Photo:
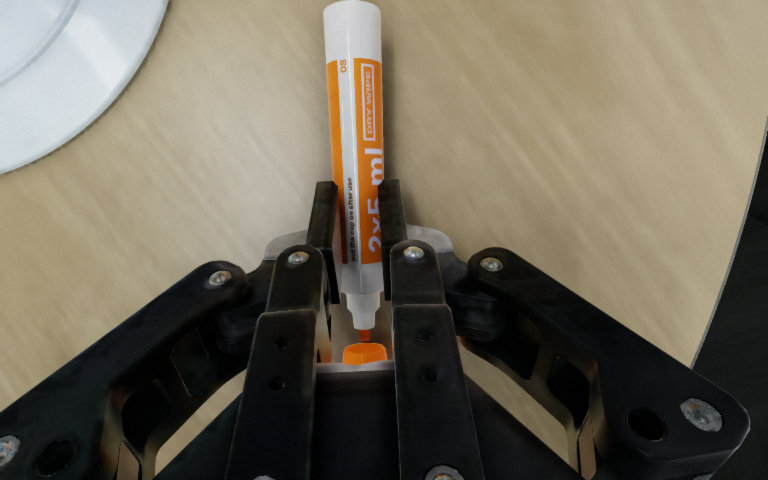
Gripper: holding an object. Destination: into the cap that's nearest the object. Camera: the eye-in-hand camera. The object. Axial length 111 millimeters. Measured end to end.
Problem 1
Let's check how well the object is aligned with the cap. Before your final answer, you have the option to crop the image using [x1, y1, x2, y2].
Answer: [280, 250, 430, 400]
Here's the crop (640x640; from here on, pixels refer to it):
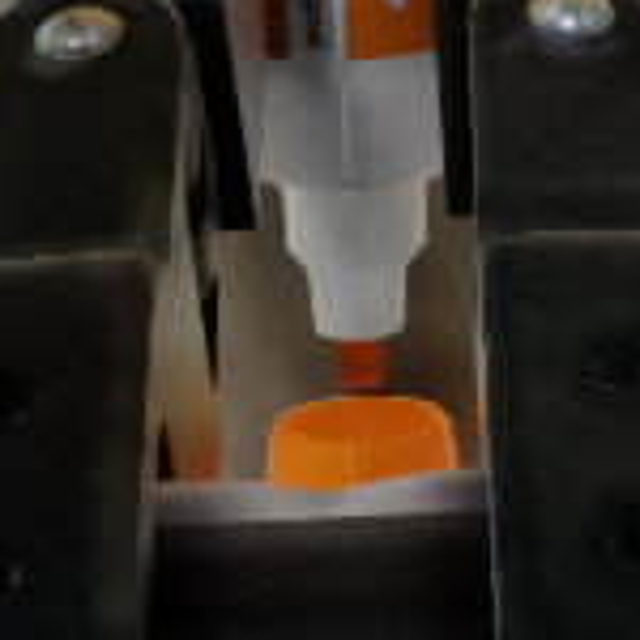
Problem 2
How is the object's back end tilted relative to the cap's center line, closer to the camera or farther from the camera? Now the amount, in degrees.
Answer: closer, 4.9 deg
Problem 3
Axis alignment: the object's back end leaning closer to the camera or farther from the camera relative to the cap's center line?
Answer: closer
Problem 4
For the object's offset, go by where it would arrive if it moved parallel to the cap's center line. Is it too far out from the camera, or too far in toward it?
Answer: Too far in toward the camera, 2.1 mm.
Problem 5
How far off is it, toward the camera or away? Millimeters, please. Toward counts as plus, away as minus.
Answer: +2.1 mm
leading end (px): (362, 392)
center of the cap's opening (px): (360, 419)
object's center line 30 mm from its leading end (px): (348, 35)
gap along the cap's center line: 2.8 mm
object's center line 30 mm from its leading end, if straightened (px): (350, 31)
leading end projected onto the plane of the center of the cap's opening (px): (363, 426)
